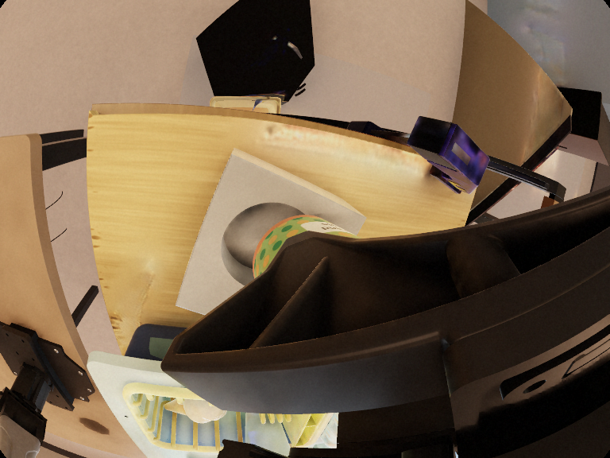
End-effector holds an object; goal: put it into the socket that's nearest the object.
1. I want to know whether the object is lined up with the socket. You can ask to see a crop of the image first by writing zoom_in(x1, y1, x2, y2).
zoom_in(170, 110, 440, 380)
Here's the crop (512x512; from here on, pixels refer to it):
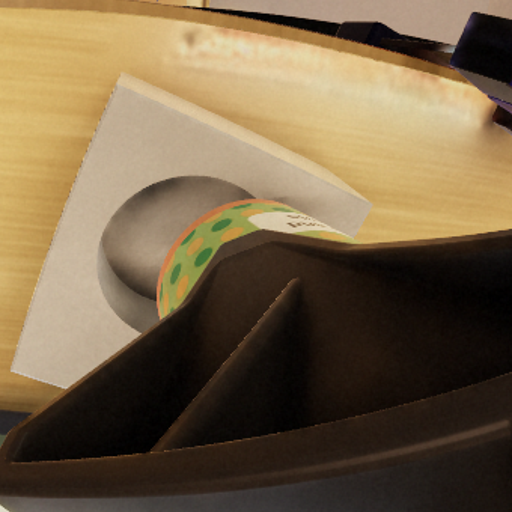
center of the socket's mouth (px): (190, 266)
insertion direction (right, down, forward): [-0.23, -0.37, 0.90]
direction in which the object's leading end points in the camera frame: [-0.35, -0.26, 0.90]
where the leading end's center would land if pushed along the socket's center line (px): (240, 272)
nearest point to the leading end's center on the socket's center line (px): (195, 283)
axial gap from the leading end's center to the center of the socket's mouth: 12.0 mm
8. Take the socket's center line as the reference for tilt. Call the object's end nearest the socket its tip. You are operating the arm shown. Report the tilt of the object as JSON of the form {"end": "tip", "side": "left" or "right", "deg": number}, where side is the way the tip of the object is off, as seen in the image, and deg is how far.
{"end": "tip", "side": "left", "deg": 8.5}
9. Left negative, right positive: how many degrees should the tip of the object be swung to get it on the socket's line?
8.5°
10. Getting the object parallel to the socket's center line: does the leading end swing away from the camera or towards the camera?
towards
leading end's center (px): (248, 289)
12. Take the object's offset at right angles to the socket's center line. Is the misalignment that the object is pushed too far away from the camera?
Yes
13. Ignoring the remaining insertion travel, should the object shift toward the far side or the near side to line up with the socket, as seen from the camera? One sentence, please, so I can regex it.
It should shift toward the near side.
